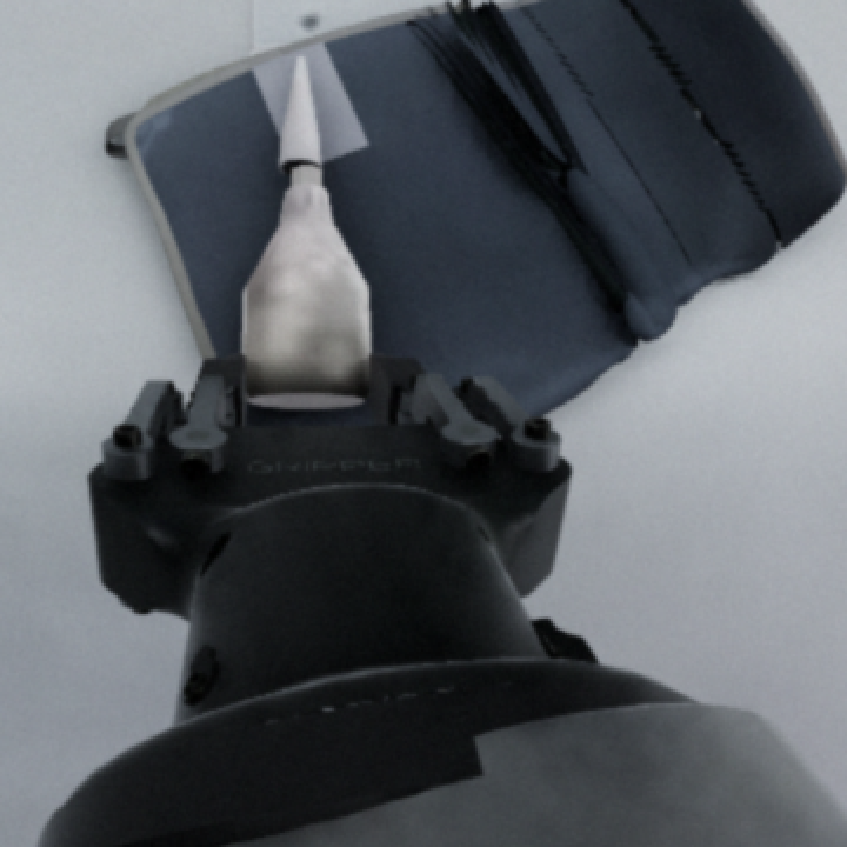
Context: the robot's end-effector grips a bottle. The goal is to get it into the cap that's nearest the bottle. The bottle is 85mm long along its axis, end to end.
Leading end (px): (306, 172)
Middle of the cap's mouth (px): (300, 168)
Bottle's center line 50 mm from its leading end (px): (306, 301)
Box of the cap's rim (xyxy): [282, 160, 317, 176]
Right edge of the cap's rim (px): (318, 168)
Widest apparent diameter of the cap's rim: 36 px
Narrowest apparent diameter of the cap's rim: 16 px
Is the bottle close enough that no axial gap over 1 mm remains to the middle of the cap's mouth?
Yes
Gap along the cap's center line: 1 mm
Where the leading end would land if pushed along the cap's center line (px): (306, 170)
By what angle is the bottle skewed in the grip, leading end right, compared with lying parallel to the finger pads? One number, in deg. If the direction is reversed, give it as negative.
1.0
